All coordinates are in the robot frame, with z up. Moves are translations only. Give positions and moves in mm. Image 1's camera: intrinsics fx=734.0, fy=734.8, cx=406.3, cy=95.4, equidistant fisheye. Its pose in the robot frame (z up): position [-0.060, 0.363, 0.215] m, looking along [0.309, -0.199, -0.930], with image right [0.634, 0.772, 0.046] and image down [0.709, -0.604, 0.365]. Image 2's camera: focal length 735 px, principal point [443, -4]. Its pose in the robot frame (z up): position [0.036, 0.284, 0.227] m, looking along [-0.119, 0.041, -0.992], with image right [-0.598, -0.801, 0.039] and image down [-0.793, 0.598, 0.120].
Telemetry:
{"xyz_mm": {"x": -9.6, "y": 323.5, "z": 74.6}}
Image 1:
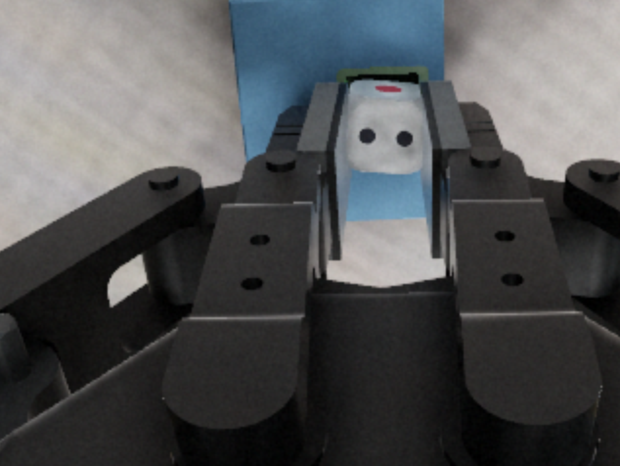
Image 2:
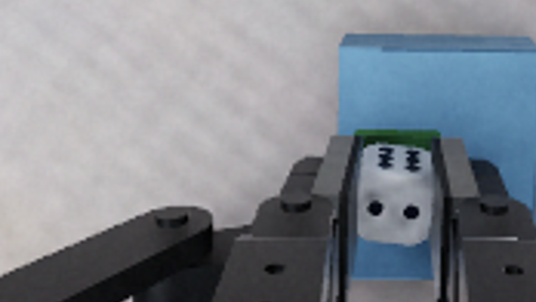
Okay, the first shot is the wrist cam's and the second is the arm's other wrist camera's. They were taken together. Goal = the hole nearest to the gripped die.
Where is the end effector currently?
{"x": -9.6, "y": 323.5, "z": 74.6}
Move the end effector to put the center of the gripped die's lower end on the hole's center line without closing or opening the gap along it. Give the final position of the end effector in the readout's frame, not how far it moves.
{"x": -9.7, "y": 323.4, "z": 74.6}
